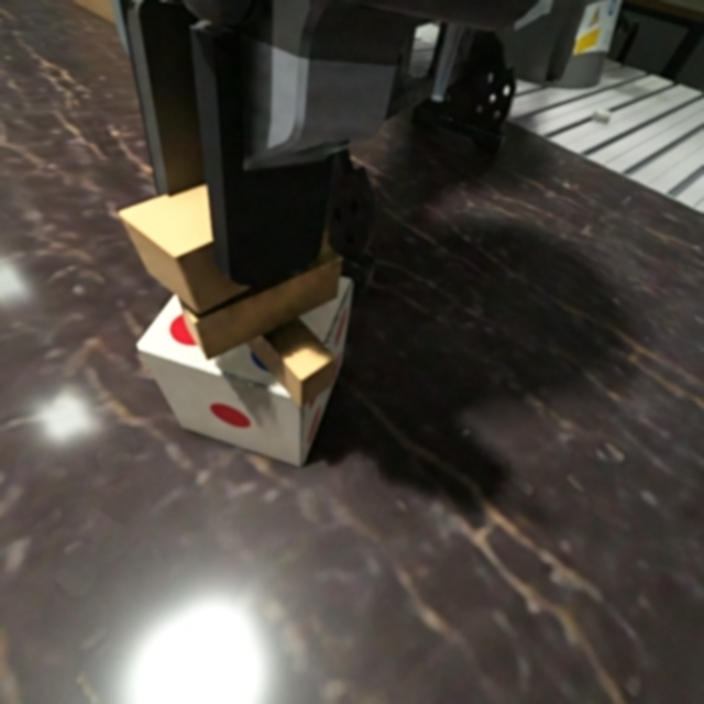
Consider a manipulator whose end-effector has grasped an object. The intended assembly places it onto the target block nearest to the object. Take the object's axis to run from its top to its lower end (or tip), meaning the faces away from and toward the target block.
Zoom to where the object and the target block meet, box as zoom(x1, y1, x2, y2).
zoom(110, 100, 450, 440)
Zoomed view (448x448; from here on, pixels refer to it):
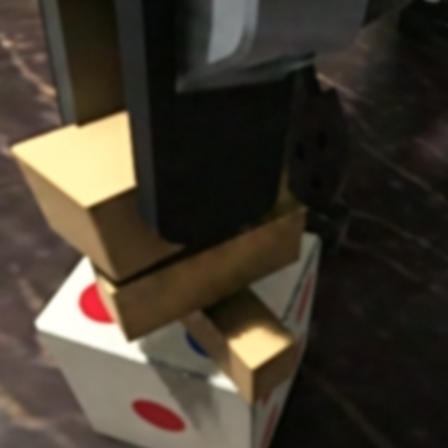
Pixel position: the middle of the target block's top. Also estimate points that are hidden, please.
x=202, y=225
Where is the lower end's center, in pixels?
x=175, y=209
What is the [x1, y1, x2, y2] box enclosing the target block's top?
[77, 173, 310, 293]
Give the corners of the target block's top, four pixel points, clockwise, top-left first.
x=77, y=246, x=271, y=173, x=310, y=207, x=111, y=293
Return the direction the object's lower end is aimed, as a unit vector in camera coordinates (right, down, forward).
[-0.05, 0.59, 0.80]
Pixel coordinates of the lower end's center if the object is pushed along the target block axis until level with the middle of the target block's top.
x=179, y=234
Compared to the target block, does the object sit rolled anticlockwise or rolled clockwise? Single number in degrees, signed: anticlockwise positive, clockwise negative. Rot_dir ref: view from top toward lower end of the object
4
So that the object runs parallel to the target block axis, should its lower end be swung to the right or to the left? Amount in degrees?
Left, 3 deg
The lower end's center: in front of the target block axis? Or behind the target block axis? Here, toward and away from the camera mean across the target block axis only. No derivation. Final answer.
In front
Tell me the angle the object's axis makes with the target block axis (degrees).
3 deg
